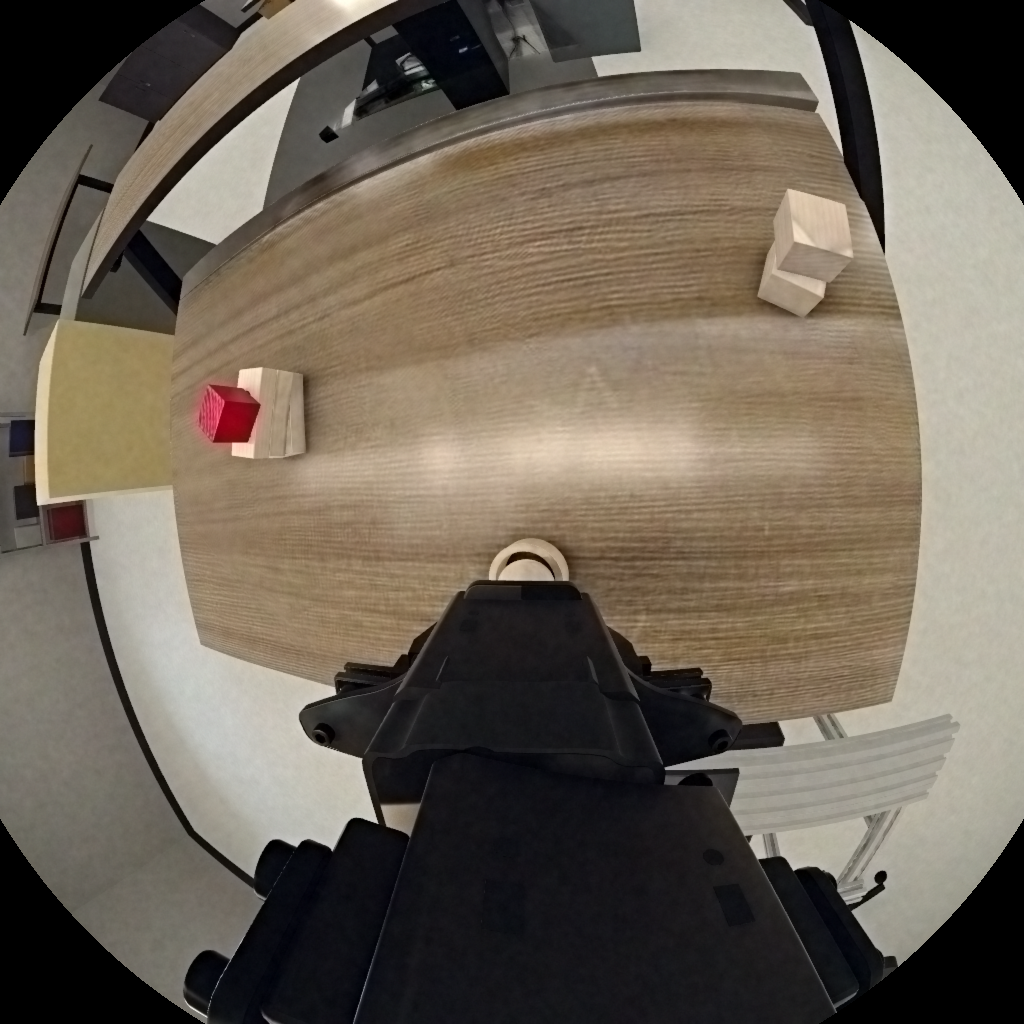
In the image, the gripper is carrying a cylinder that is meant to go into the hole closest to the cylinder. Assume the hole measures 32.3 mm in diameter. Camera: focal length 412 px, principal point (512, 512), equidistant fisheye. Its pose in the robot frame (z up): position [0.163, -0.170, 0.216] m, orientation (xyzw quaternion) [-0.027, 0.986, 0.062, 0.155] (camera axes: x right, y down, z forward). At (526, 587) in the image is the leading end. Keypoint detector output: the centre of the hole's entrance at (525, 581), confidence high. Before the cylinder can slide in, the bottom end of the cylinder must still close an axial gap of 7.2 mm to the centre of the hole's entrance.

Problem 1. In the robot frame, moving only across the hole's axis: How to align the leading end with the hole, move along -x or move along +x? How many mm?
+x, 2.7 mm
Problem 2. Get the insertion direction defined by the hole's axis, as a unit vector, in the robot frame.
[0.00, 0.00, -1.00]
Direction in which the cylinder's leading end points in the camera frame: [0.04, -0.10, 0.99]
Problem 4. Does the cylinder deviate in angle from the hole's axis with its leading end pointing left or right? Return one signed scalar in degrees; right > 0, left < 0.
-16
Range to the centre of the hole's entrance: 21.7 cm
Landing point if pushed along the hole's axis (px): (530, 583)
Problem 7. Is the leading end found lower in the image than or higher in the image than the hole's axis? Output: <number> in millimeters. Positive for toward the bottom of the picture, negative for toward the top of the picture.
+0.7
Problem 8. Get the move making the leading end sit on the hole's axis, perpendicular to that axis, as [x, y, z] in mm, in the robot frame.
[2.7, -0.6, 0.0]
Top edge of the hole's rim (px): (525, 551)
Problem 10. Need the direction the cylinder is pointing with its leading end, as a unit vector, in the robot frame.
[0.27, 0.03, -0.96]
